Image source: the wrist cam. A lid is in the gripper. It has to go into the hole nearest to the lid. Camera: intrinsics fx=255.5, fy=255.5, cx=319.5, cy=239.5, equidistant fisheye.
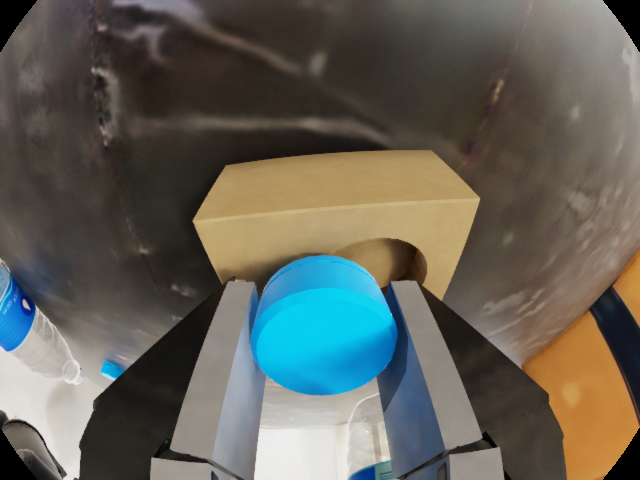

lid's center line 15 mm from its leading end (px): (325, 354)
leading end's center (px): (321, 311)
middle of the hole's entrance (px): (371, 283)

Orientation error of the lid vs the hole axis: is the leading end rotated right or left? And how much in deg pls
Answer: left, 3.3°

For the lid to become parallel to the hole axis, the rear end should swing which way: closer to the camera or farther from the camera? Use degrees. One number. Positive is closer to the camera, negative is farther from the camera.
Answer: -20.5
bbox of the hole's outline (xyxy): [311, 237, 427, 316]
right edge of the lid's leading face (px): (382, 299)
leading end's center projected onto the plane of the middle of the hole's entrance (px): (320, 288)
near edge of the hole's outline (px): (369, 238)
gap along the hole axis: 7.2 mm
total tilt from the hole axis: 20.8°
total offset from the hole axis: 13.4 mm
